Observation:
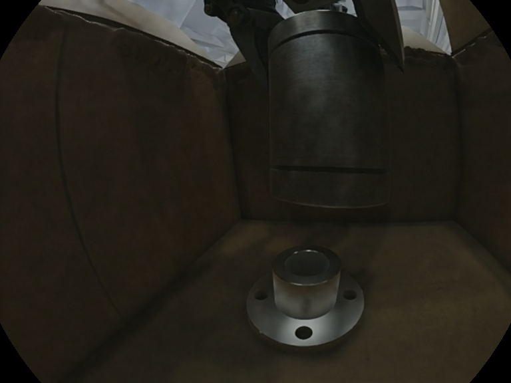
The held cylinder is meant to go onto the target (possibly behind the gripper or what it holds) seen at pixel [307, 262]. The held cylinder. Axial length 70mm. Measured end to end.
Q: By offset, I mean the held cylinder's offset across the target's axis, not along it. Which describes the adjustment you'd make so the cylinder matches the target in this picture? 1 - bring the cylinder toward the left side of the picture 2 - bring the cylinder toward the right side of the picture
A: 1

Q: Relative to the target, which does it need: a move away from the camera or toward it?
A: toward

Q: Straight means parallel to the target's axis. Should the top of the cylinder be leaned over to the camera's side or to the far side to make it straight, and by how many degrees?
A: To the camera's side, 7 degrees.

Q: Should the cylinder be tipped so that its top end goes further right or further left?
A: left

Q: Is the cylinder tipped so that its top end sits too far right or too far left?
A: right

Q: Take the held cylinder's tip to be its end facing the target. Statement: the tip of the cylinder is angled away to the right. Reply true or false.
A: false
